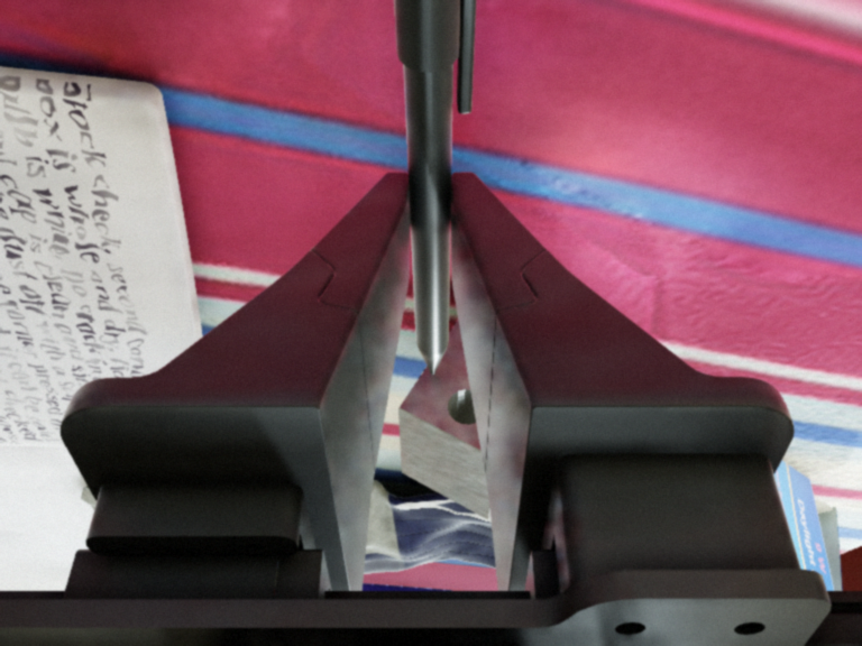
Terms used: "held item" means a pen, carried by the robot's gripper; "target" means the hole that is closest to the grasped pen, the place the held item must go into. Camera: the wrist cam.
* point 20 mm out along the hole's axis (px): (470, 365)
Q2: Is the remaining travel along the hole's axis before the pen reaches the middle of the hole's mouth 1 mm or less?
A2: yes
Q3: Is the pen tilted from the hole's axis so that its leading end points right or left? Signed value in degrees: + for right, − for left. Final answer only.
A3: 0.9
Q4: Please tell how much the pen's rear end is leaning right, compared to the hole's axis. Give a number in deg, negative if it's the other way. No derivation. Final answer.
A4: -0.9
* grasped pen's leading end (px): (432, 373)
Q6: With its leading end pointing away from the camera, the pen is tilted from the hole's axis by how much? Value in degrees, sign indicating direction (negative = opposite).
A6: 0.9
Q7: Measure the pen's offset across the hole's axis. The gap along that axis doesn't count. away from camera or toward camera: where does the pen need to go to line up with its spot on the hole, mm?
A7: toward camera, 8.3 mm
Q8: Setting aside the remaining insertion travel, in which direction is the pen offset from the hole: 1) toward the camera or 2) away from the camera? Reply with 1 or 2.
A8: 2
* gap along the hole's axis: 0.3 mm
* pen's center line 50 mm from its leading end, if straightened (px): (435, 248)
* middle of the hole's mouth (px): (467, 406)
